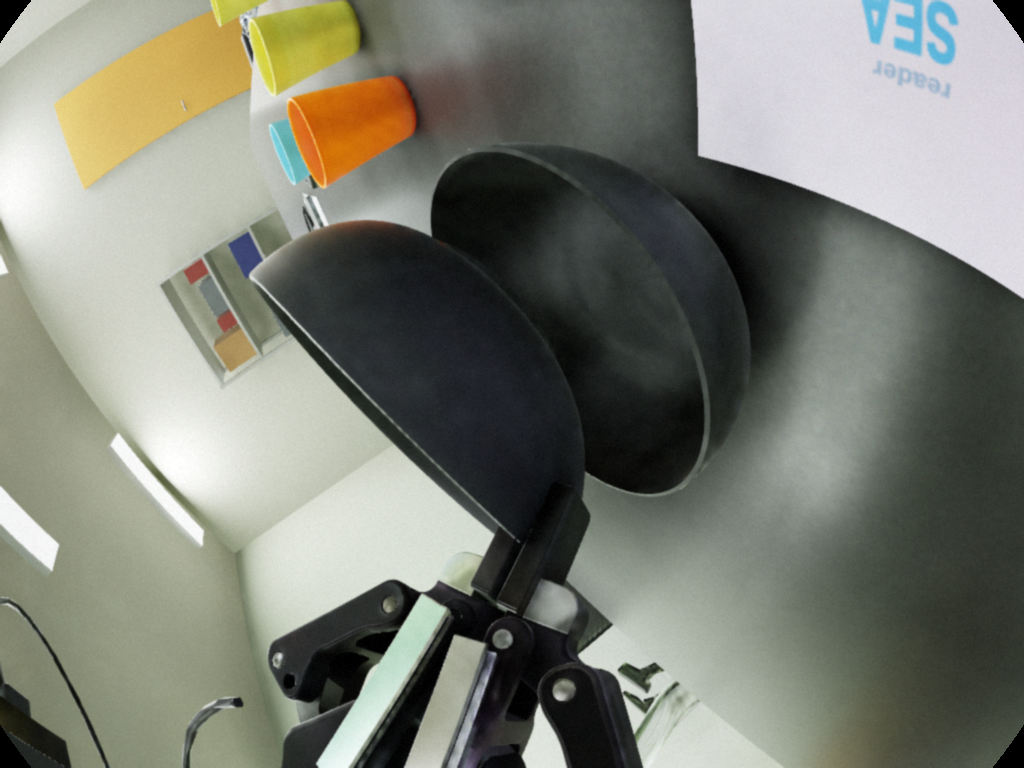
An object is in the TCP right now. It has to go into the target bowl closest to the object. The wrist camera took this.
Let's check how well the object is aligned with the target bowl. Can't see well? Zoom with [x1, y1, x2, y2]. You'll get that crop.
[190, 0, 820, 630]
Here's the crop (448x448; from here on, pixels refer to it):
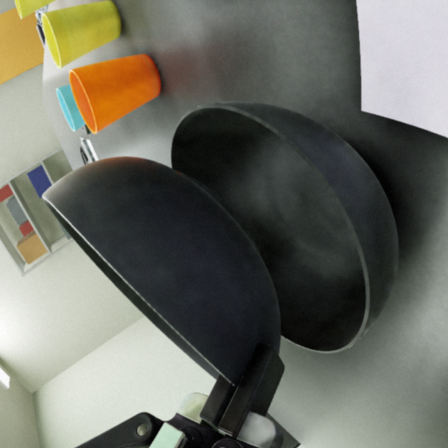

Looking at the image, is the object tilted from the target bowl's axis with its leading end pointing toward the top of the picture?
Yes

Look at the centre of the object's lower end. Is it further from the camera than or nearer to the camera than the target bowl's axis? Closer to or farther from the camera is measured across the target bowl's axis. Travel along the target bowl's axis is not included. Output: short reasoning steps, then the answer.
Leading end at (204, 229), target bowl at (250, 242)
Gap along the axis ≈ 14.6 mm
Pushed straight in, it lands at (222, 218)
Its miss has a component of 10.7 px further from the camera
Scale that way ≈ 0.66 px/mm
Offset = 10.7 / 0.66 = 16.2 mm
Answer: Further

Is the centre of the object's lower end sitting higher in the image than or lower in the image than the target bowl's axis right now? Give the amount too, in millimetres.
Higher, 22.2 mm

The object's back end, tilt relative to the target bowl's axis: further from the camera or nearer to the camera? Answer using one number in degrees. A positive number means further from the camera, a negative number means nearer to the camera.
-1

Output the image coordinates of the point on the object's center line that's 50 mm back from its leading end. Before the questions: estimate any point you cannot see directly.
(148, 284)

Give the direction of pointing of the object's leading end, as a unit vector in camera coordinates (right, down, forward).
[0.64, -0.70, 0.32]

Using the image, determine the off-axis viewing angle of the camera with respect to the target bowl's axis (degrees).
64°

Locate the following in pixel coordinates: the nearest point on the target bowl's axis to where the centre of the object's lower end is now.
(231, 255)

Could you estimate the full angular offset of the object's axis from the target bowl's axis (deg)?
12°
